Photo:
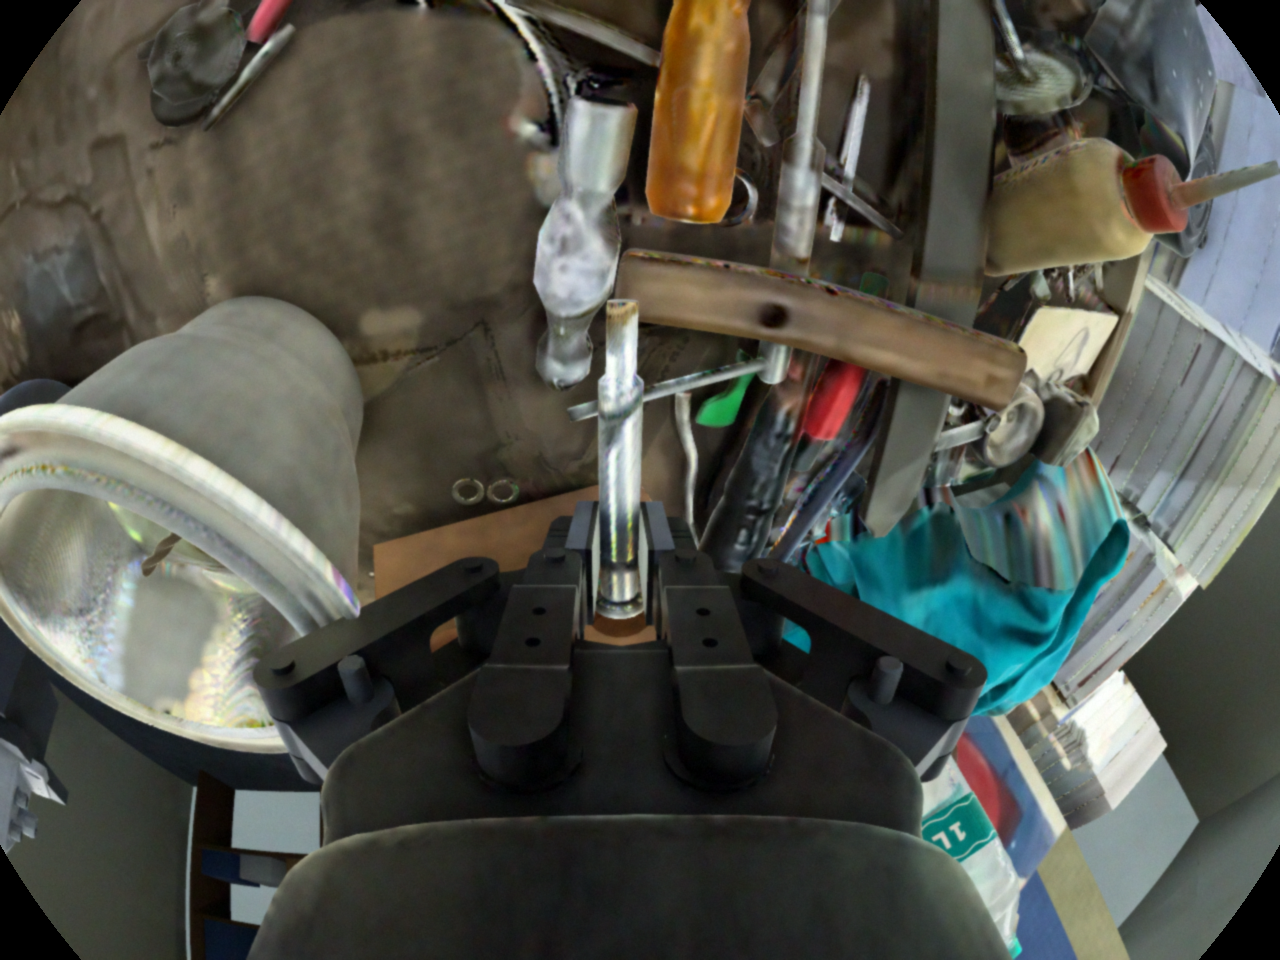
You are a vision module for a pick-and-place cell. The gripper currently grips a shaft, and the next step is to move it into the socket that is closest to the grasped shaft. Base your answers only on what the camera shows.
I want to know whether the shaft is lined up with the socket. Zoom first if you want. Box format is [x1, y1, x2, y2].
[500, 420, 840, 760]
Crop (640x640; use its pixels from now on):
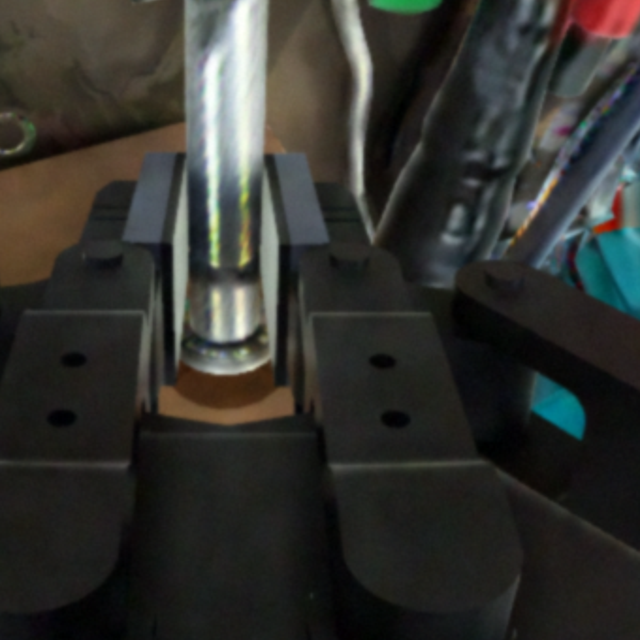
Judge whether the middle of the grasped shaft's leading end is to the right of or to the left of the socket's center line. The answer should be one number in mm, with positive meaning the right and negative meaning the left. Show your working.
Leading end at [224, 340], socket at [225, 354]
Gap along the axis ≈ 3.7 mm
Pushed straight in, it lands at [224, 352]
Its miss has a component of 0.8 px to the left
Scale that way ≈ 5.53 px/mm
Offset = 0.8 / 5.53 = 0.1 mm
So: -0.1
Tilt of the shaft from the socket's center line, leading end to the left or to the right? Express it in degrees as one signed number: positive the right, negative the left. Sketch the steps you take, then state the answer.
Leading end at [224, 340]
50 mm back along its center line: [225, 87]
If it were straight, that would be at [216, 129]
The difference has a component of 10.2 px to the right
At about 6.86 px/mm, that's 10.2 / 6.86 = 1.5 mm
Its rear end leans asin(1.5 / 50) = 2° that way, so its leading end points to the left
So: -2
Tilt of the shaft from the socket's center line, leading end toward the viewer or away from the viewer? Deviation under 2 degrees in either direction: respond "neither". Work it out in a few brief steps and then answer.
Leading end at [224, 340]
50 mm back along its center line: [225, 87]
If it were straight, that would be at [216, 129]
The difference has a component of 48.2 px away from the viewer
At about 4.4 px/mm, that's 48.2 / 4.4 = 11.0 mm
Its rear end leans asin(11.0 / 50) = 13° that way, so its leading end points toward the viewer
So: Toward
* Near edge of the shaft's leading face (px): [225, 378]
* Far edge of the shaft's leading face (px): [222, 306]
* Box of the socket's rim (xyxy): [160, 302, 290, 409]
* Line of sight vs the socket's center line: 35 degrees
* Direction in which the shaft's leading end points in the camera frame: [-0.03, 0.89, 0.46]
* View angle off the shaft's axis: 49 degrees
